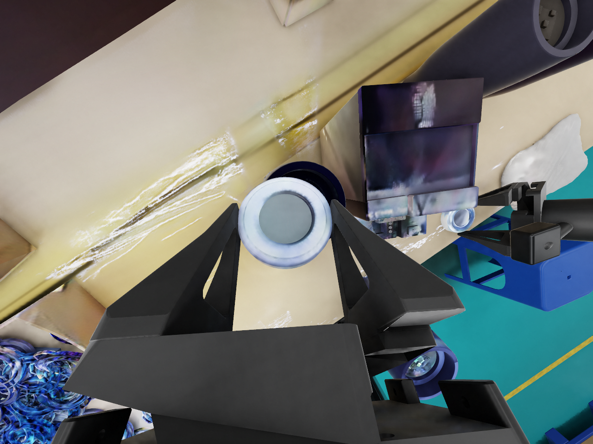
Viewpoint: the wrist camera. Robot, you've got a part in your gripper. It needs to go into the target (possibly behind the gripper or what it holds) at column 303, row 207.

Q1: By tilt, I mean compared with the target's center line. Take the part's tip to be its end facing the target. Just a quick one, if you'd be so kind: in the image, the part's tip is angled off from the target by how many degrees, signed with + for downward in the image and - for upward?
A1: +30°

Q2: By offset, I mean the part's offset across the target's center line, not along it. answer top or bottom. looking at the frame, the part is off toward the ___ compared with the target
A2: bottom

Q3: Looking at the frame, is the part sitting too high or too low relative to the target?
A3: Too low

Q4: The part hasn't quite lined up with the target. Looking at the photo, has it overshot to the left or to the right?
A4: It has overshot to the left.

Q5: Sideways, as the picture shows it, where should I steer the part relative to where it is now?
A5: Further right

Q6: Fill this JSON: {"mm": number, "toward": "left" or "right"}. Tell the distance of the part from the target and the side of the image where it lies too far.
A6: {"mm": 17.0, "toward": "left"}
